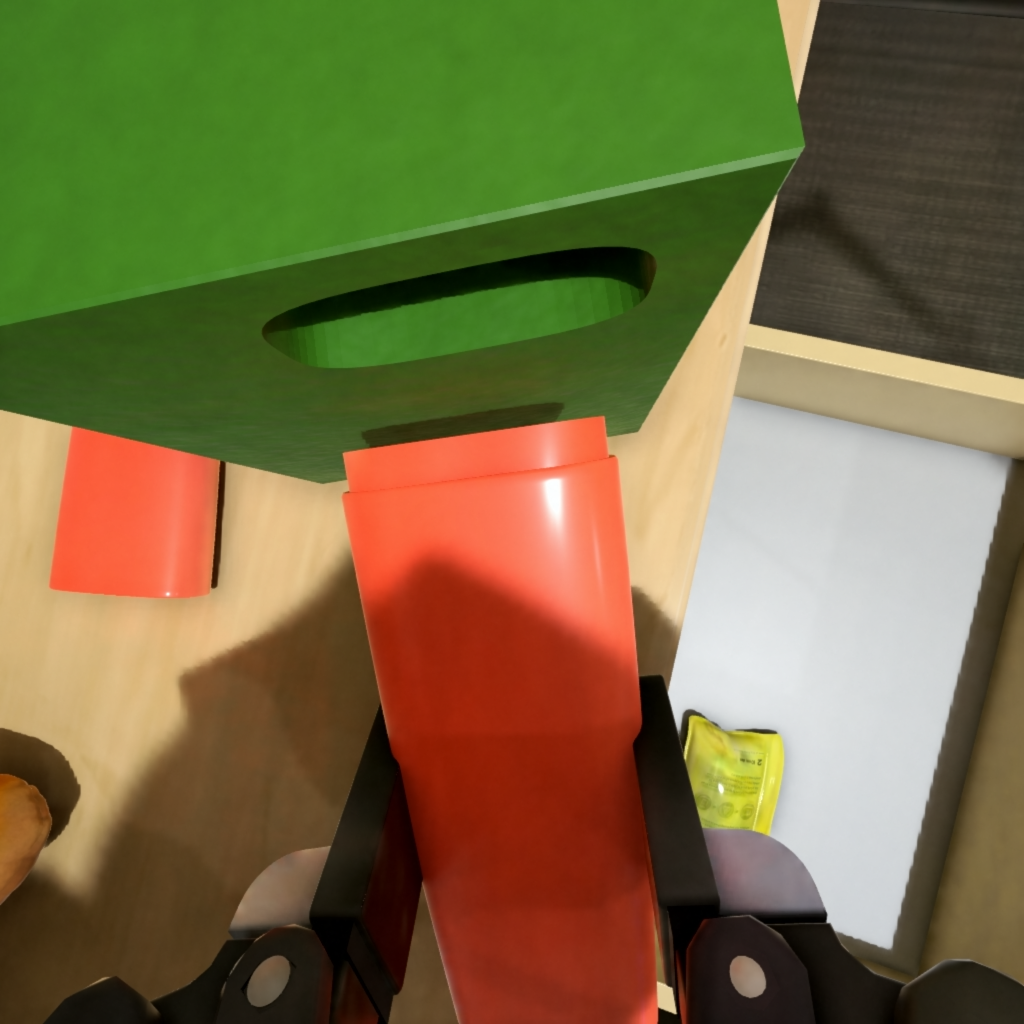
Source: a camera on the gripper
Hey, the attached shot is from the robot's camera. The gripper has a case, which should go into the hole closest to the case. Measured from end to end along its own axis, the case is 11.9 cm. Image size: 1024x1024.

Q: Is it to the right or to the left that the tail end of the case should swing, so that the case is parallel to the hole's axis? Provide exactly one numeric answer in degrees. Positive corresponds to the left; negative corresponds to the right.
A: 0
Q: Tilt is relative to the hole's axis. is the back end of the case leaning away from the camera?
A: yes
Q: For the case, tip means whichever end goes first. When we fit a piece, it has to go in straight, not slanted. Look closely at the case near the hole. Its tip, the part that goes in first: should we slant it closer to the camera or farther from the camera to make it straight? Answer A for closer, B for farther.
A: B
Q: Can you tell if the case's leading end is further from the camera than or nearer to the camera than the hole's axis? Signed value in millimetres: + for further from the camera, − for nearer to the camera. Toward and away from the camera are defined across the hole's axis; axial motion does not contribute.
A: +23.3
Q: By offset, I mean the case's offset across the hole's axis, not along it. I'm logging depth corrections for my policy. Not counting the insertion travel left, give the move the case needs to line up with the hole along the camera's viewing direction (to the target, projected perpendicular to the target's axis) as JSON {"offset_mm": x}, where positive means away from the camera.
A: {"offset_mm": -23.3}
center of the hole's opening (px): (460, 317)
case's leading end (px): (473, 434)
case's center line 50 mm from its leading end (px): (517, 730)
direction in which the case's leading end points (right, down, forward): [-0.14, -0.98, -0.14]
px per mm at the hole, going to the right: 8.8
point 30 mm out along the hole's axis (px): (497, 579)
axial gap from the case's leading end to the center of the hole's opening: 8.3 mm
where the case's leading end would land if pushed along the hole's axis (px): (466, 382)
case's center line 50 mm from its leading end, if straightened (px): (519, 762)
